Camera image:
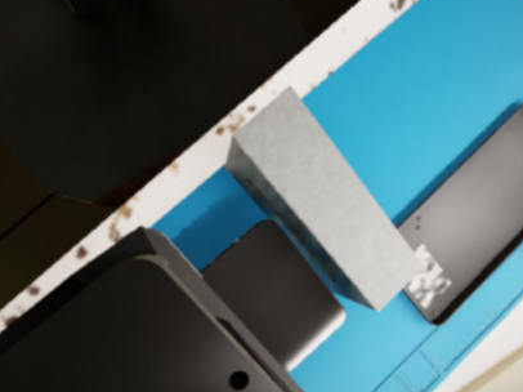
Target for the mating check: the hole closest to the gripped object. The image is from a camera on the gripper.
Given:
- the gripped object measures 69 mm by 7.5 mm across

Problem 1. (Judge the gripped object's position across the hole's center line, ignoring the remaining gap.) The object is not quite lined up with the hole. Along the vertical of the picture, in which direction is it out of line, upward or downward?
Downward

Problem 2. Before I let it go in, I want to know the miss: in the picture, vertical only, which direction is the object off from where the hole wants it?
Down

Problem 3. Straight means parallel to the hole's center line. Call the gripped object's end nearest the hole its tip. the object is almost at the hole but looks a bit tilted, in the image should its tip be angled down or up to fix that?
its tip should be angled up.
